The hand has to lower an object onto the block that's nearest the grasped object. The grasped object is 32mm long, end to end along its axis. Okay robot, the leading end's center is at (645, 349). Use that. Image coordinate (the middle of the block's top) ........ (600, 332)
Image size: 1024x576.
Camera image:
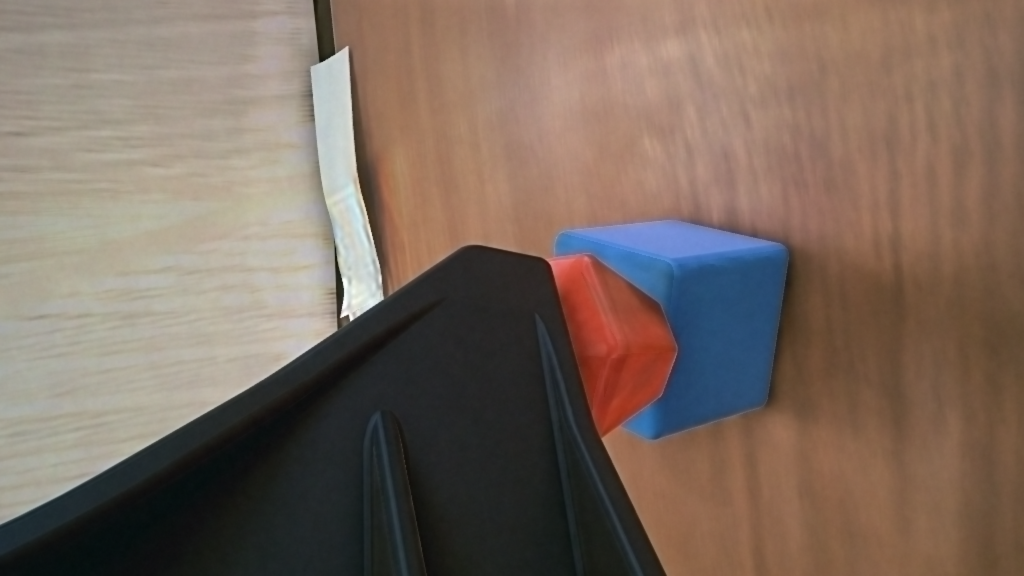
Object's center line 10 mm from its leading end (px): (588, 349)
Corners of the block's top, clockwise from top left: (551, 227), (672, 263), (653, 447), (539, 390)
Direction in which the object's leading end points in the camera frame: [0.87, 0.04, 0.49]
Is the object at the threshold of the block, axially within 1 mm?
No
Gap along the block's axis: 8.6 mm
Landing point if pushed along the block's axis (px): (684, 340)
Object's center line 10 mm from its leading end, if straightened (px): (595, 360)
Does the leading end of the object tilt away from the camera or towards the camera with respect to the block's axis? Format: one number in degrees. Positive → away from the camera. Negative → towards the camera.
-6.8
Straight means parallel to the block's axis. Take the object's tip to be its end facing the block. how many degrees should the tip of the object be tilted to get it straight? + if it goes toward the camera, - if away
-6.8°
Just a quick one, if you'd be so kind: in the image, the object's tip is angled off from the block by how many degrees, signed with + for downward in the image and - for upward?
+10.0°
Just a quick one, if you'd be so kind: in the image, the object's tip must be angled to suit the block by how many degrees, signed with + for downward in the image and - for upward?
-10.0°
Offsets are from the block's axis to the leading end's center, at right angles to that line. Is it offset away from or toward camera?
Toward
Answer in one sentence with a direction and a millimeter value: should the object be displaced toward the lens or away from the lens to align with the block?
It should be displaced 18.1 mm away from the lens.
